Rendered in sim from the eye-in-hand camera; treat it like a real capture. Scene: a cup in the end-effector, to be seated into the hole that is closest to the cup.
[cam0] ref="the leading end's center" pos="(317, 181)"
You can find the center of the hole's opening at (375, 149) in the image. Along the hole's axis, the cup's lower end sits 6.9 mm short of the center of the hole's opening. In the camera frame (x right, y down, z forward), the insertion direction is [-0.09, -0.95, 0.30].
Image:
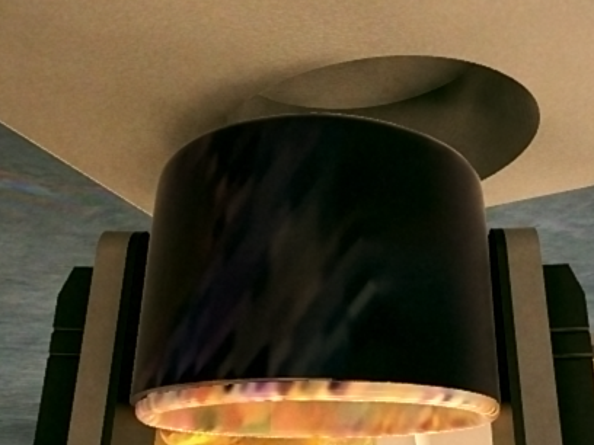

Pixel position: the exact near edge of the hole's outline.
(373, 57)

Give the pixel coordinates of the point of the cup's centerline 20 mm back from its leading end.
(315, 290)

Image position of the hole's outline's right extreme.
(538, 130)

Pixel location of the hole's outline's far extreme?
(377, 210)

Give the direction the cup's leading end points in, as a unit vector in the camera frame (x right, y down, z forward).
[0.02, -0.95, 0.30]

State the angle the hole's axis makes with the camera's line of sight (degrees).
64

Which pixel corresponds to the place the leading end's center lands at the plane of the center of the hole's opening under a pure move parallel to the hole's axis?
(314, 147)

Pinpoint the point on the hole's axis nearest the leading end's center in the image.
(379, 183)

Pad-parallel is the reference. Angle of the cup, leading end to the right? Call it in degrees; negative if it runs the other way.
0

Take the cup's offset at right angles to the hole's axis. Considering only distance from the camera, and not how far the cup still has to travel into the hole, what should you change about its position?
Move it farther from the camera

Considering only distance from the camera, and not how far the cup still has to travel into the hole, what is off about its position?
It is too close to the camera

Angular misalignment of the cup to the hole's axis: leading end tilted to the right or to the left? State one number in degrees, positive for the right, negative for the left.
+6

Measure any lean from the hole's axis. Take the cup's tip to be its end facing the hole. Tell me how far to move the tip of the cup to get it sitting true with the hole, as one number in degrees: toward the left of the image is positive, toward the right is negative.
6°
